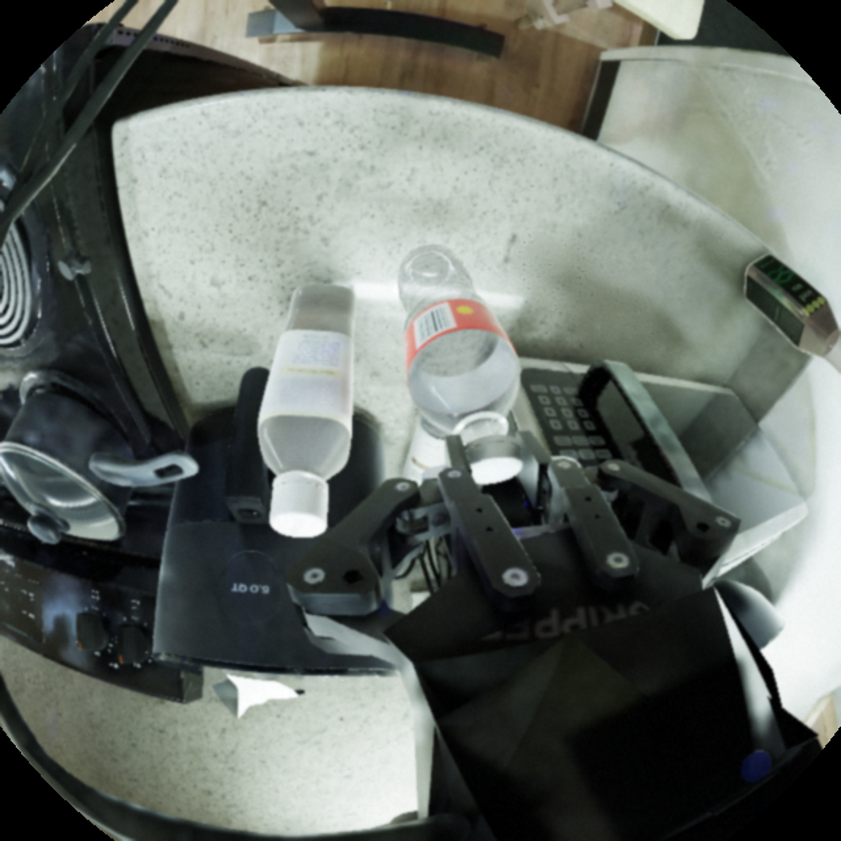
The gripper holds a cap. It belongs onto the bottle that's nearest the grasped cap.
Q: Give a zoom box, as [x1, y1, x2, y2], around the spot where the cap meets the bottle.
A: [430, 390, 570, 530]
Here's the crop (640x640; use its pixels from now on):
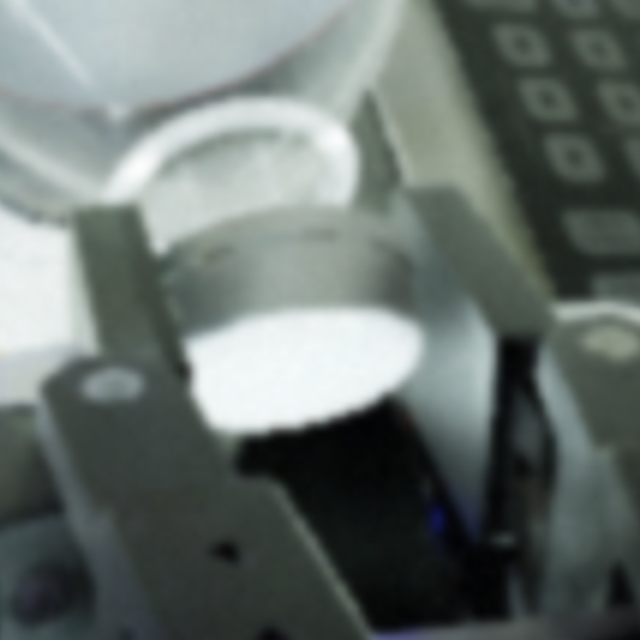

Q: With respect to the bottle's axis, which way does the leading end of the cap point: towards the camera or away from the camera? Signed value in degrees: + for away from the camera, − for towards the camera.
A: -6

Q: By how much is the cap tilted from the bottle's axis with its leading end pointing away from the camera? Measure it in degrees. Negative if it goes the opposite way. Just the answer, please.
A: -6

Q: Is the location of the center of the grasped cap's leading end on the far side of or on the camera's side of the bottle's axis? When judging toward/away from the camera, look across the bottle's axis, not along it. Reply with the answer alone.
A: camera's side

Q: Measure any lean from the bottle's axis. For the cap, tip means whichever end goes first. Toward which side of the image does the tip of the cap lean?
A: Right

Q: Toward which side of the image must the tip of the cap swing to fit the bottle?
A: Left

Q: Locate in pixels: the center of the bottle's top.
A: (252, 266)

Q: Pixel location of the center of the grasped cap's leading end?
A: (272, 274)

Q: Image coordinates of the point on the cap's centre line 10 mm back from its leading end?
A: (288, 363)

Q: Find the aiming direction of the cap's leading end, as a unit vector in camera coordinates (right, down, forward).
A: [-0.06, -0.83, 0.55]

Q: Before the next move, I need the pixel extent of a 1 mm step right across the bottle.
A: 9.4

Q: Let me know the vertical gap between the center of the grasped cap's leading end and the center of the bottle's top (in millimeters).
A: 5 mm

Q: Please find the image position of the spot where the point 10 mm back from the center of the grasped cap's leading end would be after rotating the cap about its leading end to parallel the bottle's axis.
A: (296, 356)

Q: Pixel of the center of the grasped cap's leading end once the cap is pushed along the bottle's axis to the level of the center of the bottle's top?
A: (261, 238)

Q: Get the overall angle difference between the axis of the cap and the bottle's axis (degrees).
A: 8°
